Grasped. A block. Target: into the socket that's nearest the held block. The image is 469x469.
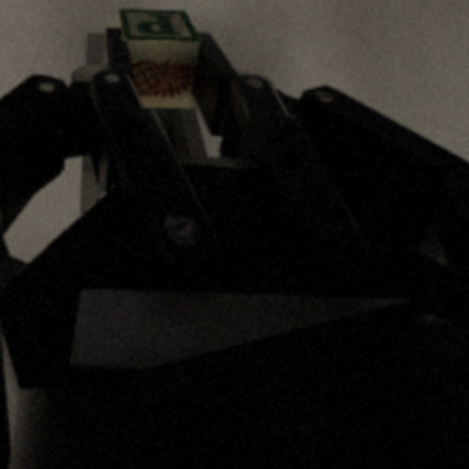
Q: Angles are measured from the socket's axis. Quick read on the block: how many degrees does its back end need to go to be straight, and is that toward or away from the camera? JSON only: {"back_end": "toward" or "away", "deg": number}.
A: {"back_end": "toward", "deg": 8}

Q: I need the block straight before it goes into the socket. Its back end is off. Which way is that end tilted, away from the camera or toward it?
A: Away from the camera.
